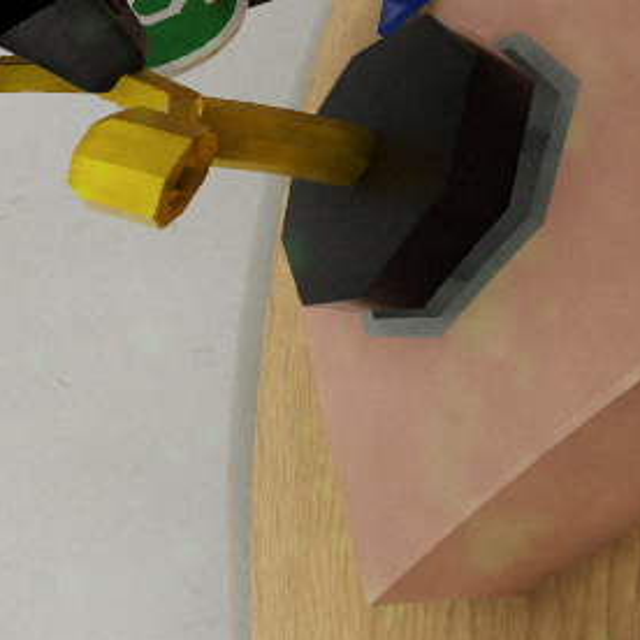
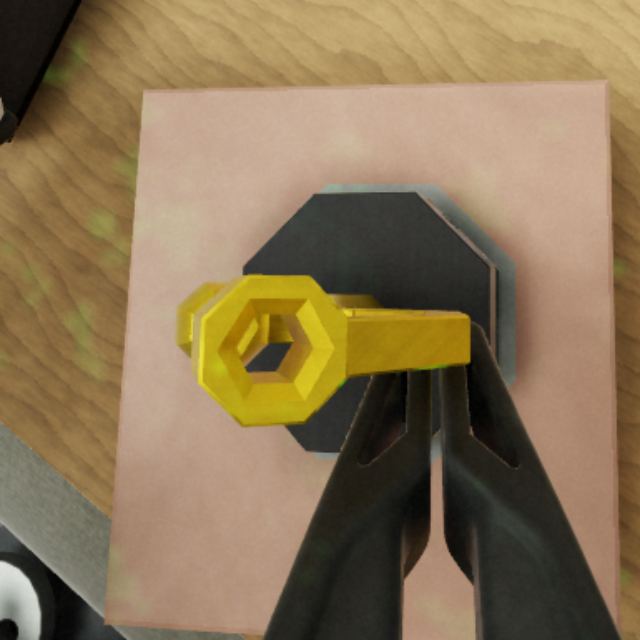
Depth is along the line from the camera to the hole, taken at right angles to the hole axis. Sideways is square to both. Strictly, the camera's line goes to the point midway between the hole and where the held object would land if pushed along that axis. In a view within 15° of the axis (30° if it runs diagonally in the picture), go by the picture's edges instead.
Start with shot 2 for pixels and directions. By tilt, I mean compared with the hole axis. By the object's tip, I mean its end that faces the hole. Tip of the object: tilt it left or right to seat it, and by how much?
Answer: Left by 4°
